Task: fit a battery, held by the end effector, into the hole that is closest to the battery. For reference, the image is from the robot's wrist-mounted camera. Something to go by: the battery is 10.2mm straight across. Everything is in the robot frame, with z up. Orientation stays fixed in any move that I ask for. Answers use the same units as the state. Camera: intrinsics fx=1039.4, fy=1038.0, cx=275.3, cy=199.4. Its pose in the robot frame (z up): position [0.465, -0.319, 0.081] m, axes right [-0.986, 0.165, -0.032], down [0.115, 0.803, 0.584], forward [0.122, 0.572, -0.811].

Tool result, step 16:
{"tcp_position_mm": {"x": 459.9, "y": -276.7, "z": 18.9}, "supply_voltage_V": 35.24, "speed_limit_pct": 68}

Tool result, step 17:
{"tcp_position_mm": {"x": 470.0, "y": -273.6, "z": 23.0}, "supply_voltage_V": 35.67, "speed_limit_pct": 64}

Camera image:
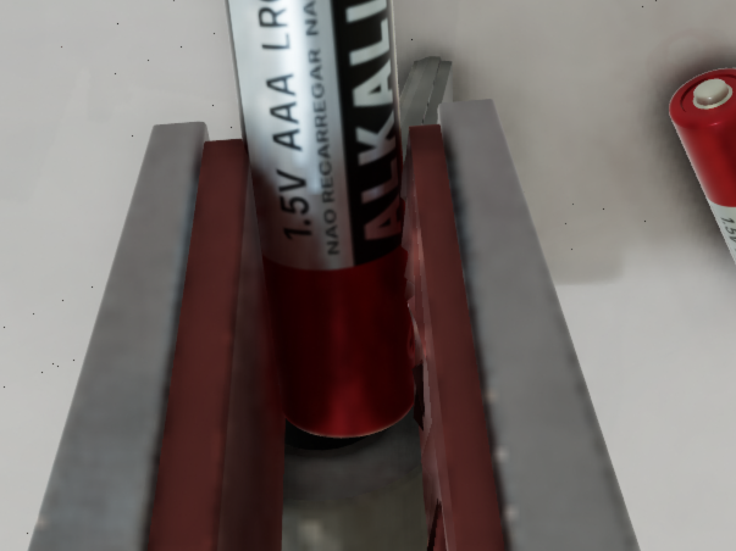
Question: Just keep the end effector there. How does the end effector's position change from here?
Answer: {"x": 0.0, "y": 0.0, "z": 0.0}
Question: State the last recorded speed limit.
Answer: 64%
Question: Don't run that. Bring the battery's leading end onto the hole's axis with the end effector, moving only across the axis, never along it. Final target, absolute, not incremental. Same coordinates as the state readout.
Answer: {"x": 472.1, "y": -273.7, "z": 18.5}
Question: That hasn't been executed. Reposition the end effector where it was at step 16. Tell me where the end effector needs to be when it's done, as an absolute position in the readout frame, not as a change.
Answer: {"x": 459.9, "y": -276.7, "z": 18.9}
